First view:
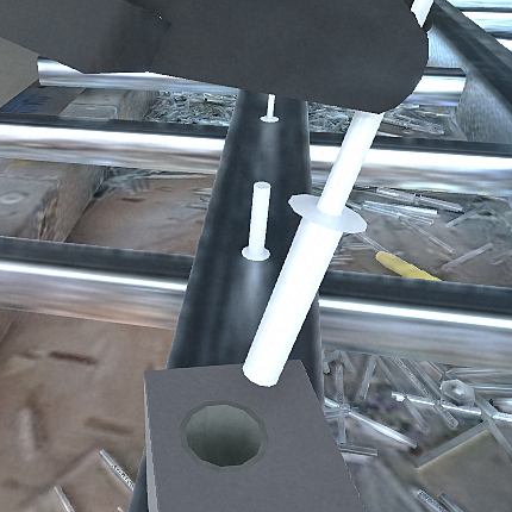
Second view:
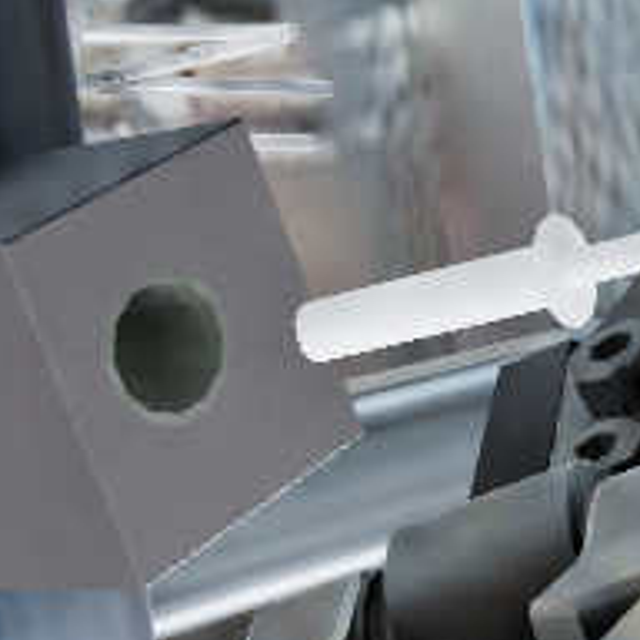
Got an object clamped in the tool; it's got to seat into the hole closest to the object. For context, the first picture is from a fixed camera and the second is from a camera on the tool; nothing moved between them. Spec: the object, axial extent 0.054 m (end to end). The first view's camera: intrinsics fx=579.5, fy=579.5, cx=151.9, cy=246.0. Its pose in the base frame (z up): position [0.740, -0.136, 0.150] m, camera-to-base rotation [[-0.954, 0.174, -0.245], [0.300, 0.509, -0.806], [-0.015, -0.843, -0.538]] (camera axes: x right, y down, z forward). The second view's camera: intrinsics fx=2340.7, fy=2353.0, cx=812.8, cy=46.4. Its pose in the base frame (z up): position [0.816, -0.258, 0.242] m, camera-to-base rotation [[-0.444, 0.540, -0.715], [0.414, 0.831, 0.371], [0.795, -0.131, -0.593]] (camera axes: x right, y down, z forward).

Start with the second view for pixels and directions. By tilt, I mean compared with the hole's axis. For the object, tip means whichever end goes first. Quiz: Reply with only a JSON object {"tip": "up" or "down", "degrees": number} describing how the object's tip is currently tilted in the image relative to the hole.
{"tip": "down", "degrees": 7.2}
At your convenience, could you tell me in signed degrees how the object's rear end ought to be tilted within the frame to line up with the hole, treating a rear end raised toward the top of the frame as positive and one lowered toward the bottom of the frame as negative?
-7.2°
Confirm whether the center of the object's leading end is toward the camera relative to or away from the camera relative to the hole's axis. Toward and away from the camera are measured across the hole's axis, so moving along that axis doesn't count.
away
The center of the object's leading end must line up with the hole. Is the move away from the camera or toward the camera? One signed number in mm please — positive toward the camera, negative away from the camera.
4
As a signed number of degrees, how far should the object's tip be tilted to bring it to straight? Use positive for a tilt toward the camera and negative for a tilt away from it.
-12.3°
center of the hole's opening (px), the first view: (223, 434)
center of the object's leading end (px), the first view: (260, 373)
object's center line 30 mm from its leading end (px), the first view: (347, 164)
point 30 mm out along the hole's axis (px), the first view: (236, 263)
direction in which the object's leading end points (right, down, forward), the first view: [-0.22, 0.85, 0.48]
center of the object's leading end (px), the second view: (314, 331)
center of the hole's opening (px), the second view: (169, 346)
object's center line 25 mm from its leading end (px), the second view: (575, 267)
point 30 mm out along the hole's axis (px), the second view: (420, 324)
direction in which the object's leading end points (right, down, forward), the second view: [-0.89, 0.25, 0.39]
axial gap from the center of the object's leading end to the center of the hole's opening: 13 mm
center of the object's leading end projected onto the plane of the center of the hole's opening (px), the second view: (209, 341)
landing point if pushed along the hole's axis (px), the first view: (252, 439)
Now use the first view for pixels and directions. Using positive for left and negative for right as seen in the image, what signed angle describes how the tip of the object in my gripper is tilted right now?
12.9°
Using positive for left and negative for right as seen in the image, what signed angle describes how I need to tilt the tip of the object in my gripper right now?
-12.9°
